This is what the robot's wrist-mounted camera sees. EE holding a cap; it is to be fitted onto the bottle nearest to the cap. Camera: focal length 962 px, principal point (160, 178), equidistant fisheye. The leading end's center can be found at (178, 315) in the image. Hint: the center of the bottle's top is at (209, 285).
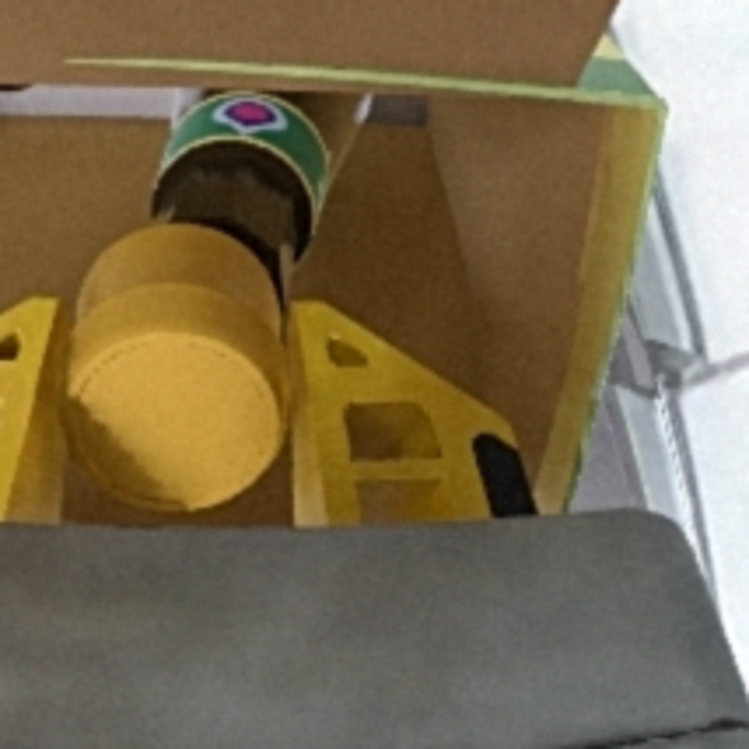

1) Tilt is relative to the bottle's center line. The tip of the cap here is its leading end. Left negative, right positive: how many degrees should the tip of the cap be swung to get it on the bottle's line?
8°
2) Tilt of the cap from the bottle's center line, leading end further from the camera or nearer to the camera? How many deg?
Further, 5 deg
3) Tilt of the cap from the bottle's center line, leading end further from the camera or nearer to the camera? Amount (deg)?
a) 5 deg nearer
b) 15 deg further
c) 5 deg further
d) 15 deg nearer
c
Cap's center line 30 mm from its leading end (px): (171, 411)
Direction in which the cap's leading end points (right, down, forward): [0.05, -0.32, 0.95]
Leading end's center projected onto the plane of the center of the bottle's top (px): (190, 281)
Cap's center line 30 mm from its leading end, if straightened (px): (139, 417)
